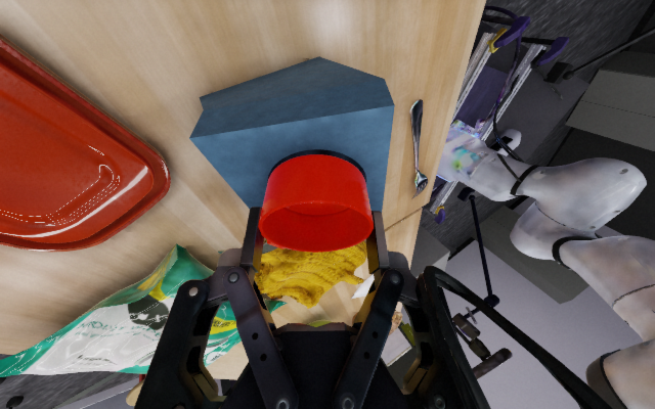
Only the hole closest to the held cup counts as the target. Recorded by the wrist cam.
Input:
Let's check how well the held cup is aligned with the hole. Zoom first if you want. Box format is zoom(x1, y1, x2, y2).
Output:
zoom(230, 70, 420, 260)
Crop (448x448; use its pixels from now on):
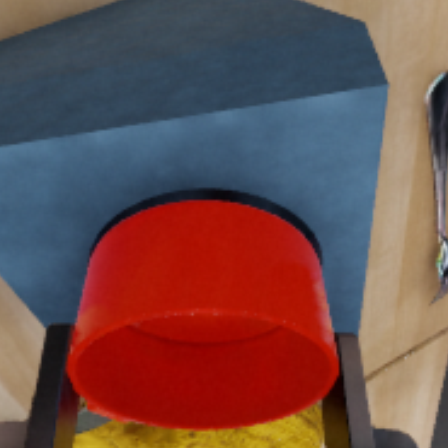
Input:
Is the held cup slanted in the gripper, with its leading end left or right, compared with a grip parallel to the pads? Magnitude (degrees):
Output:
0°
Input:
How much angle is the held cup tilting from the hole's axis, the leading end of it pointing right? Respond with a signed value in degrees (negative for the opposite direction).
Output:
1
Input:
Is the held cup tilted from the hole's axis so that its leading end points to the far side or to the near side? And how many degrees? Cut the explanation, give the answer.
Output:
1° to the near side
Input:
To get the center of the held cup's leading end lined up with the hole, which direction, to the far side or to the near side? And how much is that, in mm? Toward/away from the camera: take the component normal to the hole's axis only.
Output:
4 mm to the far side
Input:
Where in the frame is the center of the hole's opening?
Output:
(207, 277)
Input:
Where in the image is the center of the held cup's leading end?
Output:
(206, 280)
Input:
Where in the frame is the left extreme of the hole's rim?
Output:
(90, 279)
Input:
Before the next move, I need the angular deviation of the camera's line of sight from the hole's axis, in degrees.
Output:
51
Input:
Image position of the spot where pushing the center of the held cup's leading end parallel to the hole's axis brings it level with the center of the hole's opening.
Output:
(205, 269)
